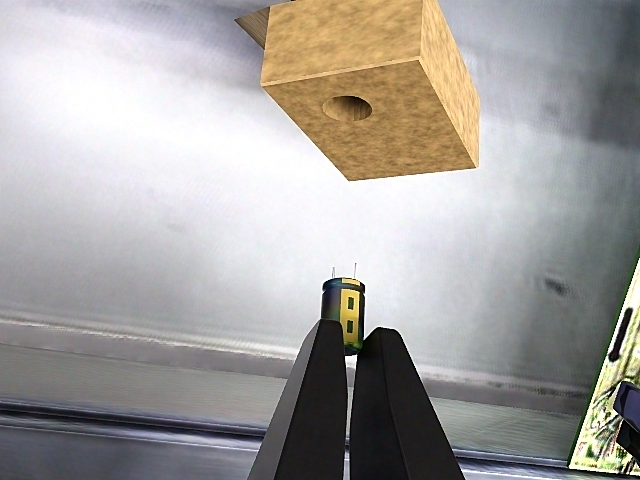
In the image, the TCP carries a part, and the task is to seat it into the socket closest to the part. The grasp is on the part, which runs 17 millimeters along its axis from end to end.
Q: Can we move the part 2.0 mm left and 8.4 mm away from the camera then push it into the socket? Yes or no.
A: No. That move goes the wrong way. Tilt the part's rear end 6° away from the camera, pivoting on its leading end. Shift the part 2.0 mm left and 8.4 mm toward the camera. Then slide it straight in.

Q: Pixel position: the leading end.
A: (344, 265)

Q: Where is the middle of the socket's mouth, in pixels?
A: (347, 108)

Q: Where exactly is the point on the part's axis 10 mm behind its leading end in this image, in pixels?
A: (342, 313)

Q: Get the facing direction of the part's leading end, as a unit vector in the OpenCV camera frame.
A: [0.06, -0.90, 0.43]

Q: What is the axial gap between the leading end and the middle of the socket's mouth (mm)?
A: 29.9 mm

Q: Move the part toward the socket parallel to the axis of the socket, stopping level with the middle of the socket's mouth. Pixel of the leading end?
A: (355, 129)
